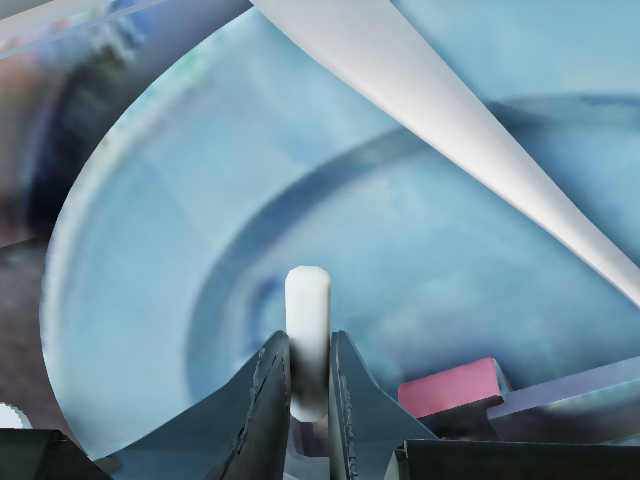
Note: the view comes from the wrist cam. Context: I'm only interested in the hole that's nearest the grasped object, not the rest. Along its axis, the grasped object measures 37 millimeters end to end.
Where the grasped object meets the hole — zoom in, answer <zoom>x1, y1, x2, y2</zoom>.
<zoom>230, 280, 420, 470</zoom>
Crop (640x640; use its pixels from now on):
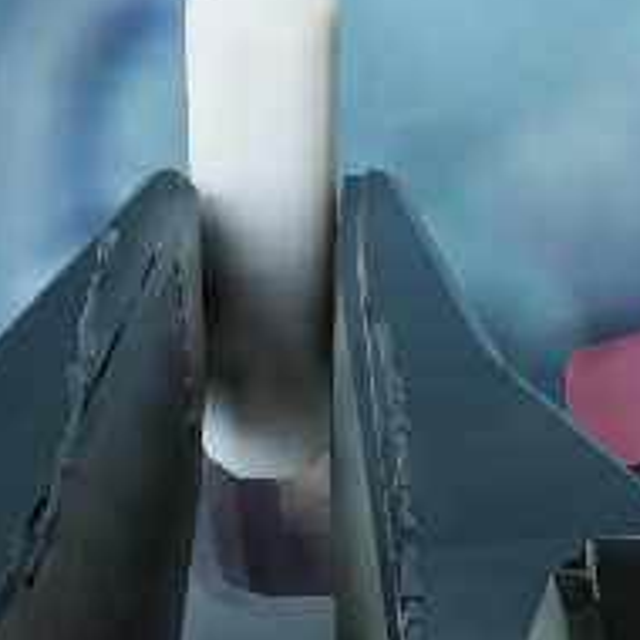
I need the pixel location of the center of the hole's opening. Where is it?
(309, 522)
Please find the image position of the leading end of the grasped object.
(267, 455)
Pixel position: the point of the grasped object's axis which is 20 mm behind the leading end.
(265, 208)
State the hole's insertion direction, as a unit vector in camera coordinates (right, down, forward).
[0.08, 0.79, 0.61]
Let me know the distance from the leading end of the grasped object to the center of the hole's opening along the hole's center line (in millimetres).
2.7 mm
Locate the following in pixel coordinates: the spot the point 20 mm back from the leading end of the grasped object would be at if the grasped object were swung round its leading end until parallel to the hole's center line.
(236, 232)
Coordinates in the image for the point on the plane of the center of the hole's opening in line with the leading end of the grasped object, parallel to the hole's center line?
(271, 482)
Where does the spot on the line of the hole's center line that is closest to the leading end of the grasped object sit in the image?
(306, 495)
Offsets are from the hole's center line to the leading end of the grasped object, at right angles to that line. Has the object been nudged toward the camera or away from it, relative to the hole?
Away from it
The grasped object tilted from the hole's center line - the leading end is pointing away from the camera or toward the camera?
Toward
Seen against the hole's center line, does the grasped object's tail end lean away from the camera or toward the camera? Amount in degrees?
Away, 5.1°
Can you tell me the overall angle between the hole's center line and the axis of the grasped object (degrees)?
7.2°
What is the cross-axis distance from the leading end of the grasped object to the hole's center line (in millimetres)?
4.1 mm
